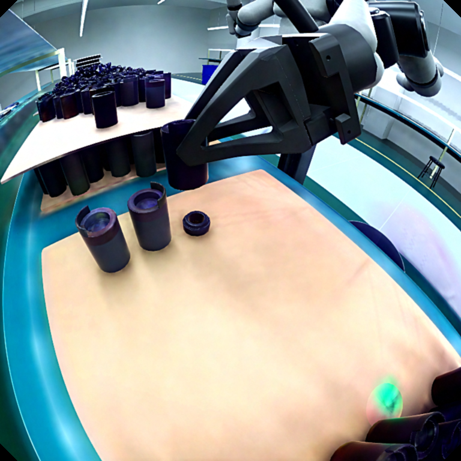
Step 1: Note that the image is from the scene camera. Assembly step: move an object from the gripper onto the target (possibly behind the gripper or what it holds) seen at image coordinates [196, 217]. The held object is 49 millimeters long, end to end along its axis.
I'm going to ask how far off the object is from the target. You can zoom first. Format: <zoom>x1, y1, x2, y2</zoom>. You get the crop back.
<zoom>120, 80, 310, 270</zoom>
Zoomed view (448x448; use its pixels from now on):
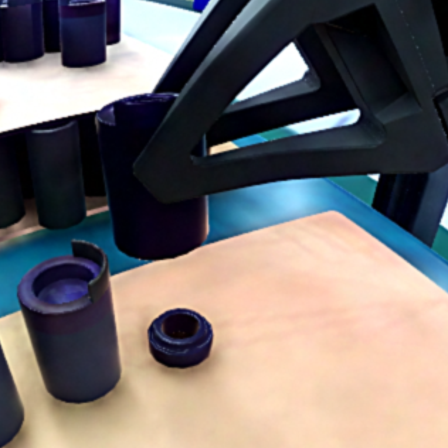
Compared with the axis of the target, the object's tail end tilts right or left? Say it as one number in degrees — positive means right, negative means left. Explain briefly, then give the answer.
Lower end at x=161, y=234
30 mm back along its center line: x=153, y=149
If it were straight, that would be at x=160, y=149
The difference has a component of 7.3 px left
At about 3.46 px/mm, that's 7.3 / 3.46 = 2.1 mm
Its tail end leans asin(2.1 / 30) = 4° that way, so its lower end points right
So: -4
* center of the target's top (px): x=180, y=325
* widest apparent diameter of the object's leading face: 94 px
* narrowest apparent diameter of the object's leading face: 50 px
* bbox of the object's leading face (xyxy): [114, 211, 208, 261]
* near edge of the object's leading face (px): x=160, y=262
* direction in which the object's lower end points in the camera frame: [-0.03, 0.69, 0.72]
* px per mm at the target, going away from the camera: 1.8
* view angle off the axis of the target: 47°
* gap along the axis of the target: 41.1 mm
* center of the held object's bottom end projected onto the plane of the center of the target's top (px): x=164, y=327
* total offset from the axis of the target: 6.1 mm
